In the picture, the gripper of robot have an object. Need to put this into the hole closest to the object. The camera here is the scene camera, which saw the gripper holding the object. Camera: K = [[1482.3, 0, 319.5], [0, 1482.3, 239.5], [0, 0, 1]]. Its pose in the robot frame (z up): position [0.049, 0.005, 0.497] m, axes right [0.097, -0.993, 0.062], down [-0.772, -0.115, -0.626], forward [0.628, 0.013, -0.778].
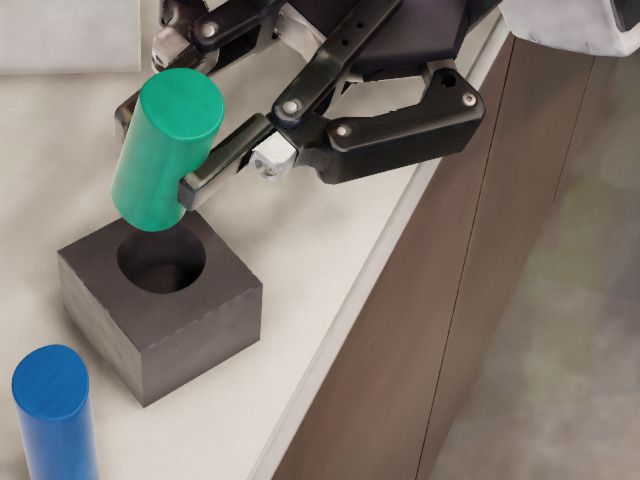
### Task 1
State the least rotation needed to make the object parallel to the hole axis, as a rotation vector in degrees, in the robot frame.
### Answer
[-13, 9, 0]

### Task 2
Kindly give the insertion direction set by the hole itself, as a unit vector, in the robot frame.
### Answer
[0.00, 0.00, -1.00]

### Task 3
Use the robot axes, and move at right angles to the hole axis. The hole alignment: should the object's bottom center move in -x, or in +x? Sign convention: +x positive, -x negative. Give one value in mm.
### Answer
0

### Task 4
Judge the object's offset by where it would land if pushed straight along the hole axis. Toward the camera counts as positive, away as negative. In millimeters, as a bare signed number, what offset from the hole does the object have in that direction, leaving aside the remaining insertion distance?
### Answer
-1

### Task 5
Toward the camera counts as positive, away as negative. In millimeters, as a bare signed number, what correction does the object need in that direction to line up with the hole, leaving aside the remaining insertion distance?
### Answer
1

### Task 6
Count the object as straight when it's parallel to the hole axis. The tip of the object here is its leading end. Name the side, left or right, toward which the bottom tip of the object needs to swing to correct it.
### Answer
right

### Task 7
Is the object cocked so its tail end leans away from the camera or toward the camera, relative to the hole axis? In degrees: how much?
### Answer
toward, 11°

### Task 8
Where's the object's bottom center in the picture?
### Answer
[149, 197]

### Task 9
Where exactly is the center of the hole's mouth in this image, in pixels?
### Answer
[161, 257]

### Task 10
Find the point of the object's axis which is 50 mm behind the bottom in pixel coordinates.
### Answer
[175, 123]

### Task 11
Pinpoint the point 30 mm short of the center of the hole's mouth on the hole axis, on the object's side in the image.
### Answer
[159, 205]

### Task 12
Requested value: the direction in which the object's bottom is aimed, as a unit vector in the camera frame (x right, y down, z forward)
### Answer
[-0.27, 0.46, 0.85]

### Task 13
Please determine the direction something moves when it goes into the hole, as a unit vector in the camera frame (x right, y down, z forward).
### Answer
[-0.06, 0.63, 0.78]

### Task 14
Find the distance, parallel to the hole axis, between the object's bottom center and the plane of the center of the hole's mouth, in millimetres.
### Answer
33 mm

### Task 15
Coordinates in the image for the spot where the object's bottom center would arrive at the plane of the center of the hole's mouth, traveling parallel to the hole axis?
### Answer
[151, 255]
